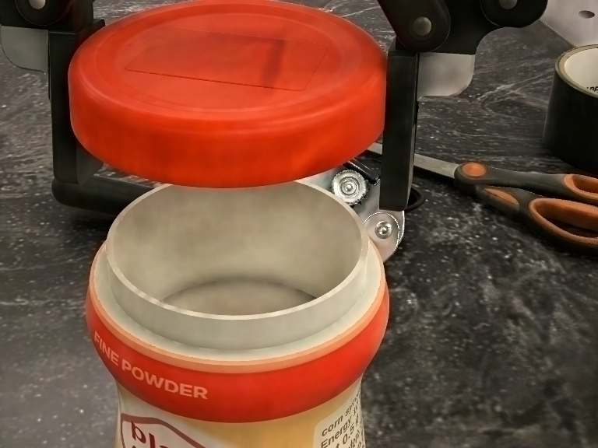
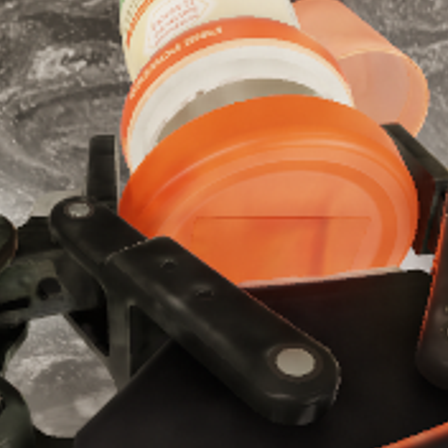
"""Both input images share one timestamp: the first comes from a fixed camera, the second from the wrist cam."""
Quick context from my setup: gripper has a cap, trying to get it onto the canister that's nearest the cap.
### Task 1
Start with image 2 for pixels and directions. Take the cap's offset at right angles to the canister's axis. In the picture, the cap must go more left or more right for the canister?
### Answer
More right
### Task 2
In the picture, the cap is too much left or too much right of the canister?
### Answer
Too much left
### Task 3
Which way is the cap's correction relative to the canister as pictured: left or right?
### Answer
Right
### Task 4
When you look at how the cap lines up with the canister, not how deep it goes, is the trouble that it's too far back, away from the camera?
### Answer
No
